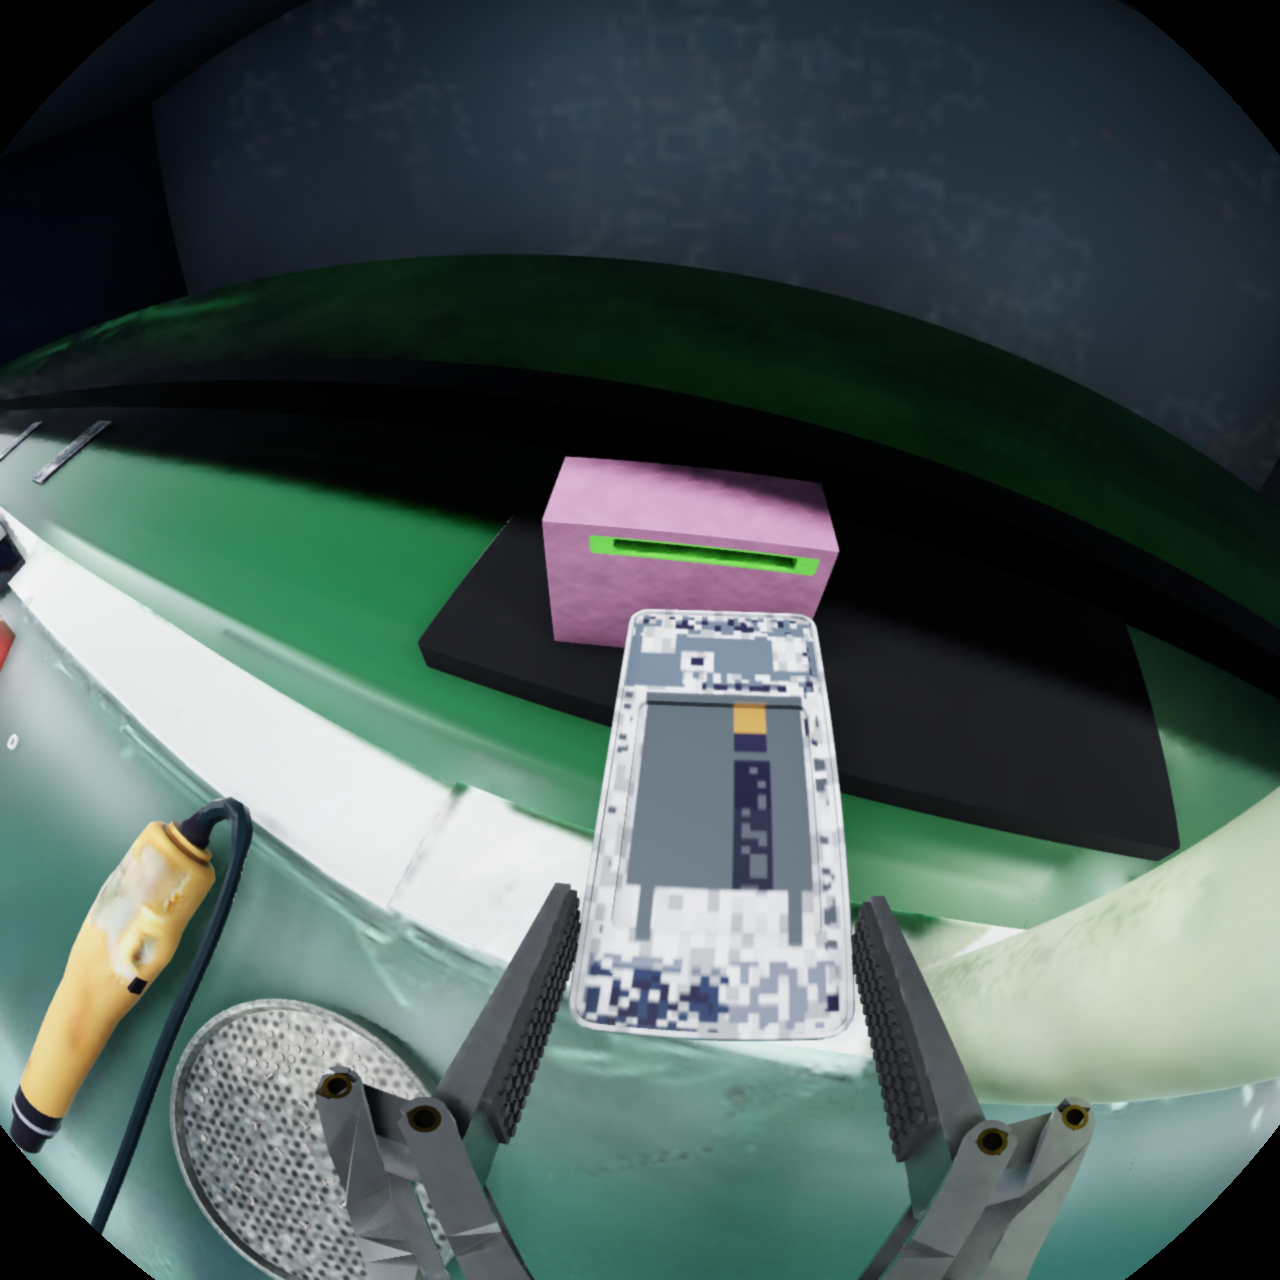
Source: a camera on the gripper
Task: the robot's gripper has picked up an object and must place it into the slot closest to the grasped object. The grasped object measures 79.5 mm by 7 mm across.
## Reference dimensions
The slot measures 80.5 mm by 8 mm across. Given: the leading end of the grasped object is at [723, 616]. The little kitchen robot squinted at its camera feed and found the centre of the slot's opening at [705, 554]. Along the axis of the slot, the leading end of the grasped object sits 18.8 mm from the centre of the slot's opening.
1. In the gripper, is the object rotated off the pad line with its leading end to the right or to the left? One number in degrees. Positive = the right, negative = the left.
-0.6

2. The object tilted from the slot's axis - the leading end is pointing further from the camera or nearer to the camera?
Further

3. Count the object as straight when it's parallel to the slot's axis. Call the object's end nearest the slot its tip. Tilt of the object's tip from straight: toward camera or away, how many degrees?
Away, 4.2°

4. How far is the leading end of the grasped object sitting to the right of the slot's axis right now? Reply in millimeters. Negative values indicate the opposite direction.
+7.6

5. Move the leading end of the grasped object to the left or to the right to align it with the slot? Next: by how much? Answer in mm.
7.6 mm left

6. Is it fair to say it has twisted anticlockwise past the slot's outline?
Yes

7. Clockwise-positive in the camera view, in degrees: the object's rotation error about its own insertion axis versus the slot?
-6.3°

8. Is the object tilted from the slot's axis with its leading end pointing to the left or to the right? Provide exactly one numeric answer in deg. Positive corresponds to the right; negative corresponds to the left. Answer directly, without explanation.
+0.3

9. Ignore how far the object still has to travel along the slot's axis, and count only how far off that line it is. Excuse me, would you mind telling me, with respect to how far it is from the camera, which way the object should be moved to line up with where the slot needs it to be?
Nearer the camera

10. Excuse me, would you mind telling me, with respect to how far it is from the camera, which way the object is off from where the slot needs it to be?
Too far from the camera
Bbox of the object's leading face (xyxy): [639, 607, 806, 624]
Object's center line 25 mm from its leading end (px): [723, 659]
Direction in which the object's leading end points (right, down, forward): [0.10, -0.71, 0.69]
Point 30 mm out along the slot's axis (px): [704, 604]
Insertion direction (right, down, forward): [0.09, -0.76, 0.64]
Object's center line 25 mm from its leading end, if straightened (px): [723, 661]
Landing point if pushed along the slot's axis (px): [722, 585]
